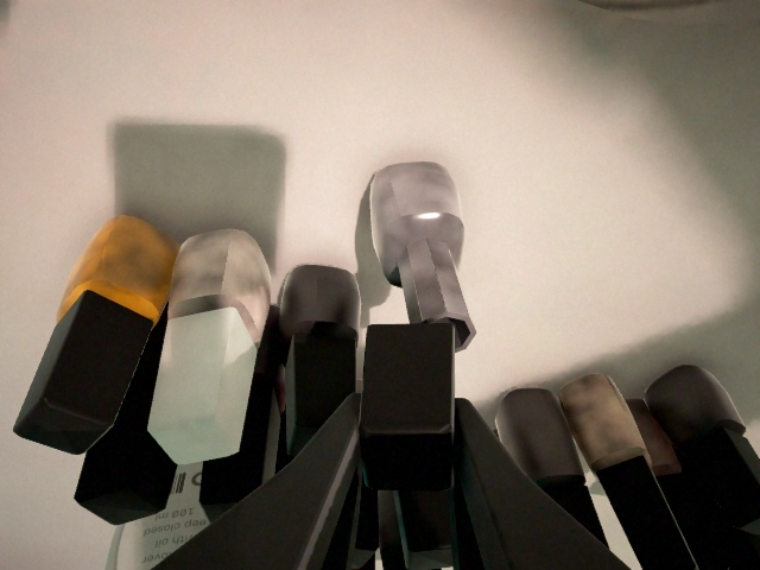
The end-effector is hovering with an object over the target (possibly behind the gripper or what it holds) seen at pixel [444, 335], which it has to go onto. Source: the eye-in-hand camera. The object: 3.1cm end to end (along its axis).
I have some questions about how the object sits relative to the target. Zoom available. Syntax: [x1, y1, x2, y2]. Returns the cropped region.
[290, 230, 620, 560]
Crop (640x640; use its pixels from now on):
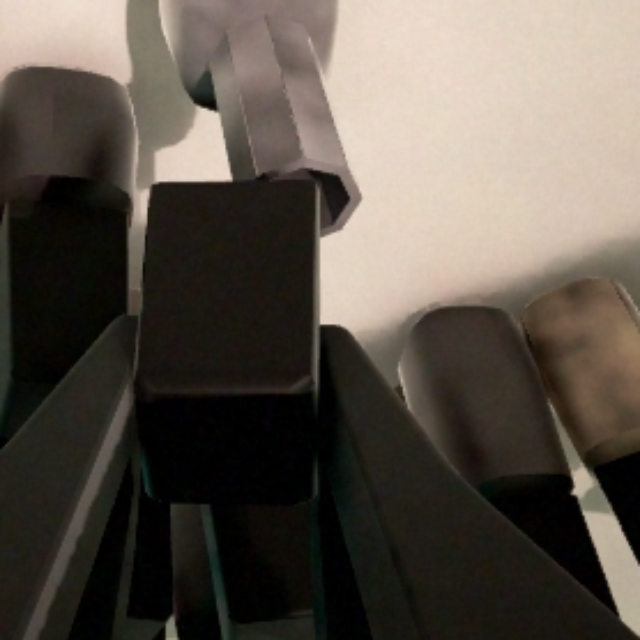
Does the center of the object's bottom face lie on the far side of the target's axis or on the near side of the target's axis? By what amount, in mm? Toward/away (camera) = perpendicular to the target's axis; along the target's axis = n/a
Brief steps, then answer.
Leading end at (236, 250), target at (300, 203)
Gap along the axis ≈ 4.1 mm
Pushed straight on, it lands at (231, 225)
Its miss has a component of 6.8 px to the far side
Scale that way ≈ 5.61 px/mm
Offset = 6.8 / 5.61 = 1.2 mm
=> Far side, 1.2 mm
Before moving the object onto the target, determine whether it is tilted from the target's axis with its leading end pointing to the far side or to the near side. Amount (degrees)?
Far side, 14 degrees
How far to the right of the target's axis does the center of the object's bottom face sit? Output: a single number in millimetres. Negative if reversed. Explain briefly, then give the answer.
Leading end at (236, 250), target at (300, 203)
Gap along the axis ≈ 4.1 mm
Pushed straight on, it lands at (231, 225)
Its miss has a component of 71.4 px left
Scale that way ≈ 8.3 px/mm
Offset = 71.4 / 8.3 = 8.6 mm
=> -8.6
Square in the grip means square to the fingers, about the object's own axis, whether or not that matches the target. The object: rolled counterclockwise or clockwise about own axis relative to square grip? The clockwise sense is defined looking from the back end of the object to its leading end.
Counterclockwise
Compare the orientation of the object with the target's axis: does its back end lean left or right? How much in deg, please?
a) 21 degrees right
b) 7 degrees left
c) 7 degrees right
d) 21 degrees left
b
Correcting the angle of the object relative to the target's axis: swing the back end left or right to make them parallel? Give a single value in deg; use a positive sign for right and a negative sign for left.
7
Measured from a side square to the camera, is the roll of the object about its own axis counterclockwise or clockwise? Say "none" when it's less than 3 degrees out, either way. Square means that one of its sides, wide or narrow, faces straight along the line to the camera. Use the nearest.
Counterclockwise
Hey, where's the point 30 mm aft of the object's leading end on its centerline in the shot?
(227, 441)
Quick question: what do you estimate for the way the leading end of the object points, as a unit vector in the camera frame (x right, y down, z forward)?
[0.08, -0.47, 0.88]
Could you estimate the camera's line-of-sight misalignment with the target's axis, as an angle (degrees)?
48 degrees
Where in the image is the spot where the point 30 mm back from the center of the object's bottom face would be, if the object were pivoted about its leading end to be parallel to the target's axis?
(279, 484)
